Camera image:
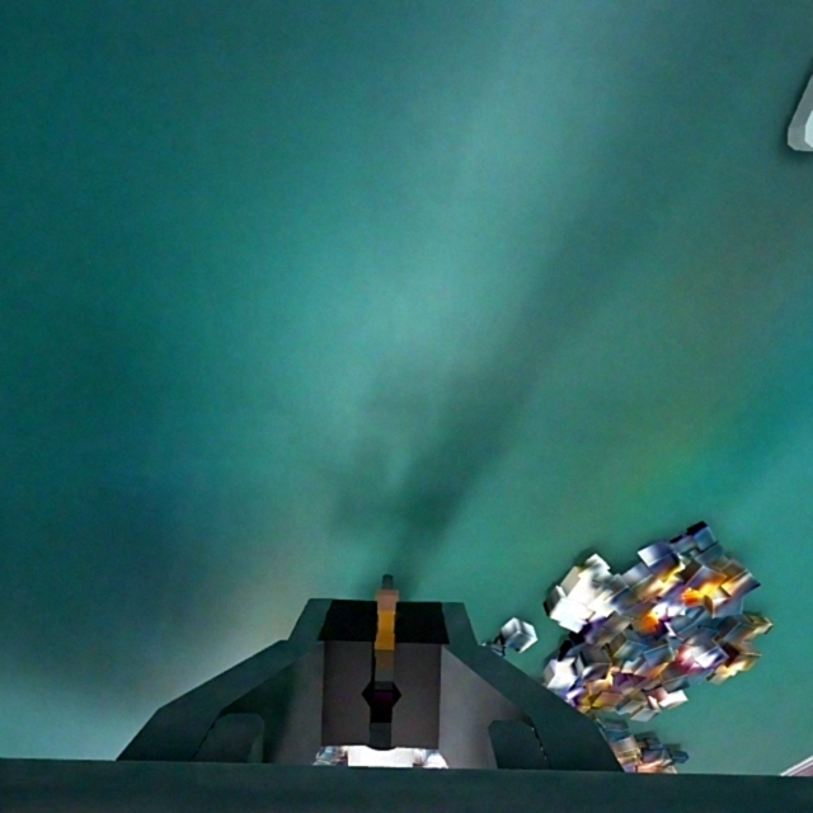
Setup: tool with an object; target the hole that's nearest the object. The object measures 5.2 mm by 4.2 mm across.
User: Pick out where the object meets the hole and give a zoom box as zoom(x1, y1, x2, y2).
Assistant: zoom(280, 550, 480, 750)
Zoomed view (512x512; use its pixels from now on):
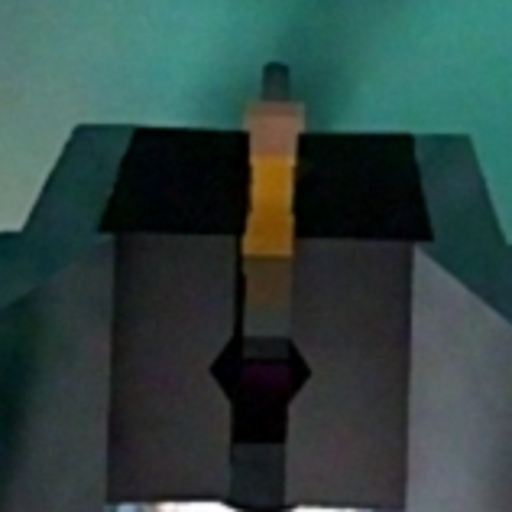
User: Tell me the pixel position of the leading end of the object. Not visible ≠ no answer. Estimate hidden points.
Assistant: (268, 316)
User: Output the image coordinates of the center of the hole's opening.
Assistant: (266, 399)
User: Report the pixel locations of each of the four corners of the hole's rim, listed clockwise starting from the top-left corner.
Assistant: (232, 364), (302, 364), (302, 436), (228, 436)
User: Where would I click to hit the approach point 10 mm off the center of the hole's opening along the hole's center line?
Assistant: (270, 333)
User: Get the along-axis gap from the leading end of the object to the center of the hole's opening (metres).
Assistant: 0.0121 m
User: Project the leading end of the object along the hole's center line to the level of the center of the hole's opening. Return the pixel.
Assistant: (263, 396)
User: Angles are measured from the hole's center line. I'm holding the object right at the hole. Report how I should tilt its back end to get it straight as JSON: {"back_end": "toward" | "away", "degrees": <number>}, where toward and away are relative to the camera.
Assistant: {"back_end": "toward", "degrees": 22}
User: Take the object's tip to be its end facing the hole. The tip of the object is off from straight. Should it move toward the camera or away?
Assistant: away
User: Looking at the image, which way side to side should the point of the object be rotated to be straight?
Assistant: Left
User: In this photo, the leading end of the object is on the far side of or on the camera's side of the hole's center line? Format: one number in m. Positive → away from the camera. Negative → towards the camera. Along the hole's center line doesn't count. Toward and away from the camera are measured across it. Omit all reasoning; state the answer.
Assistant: +0.0002
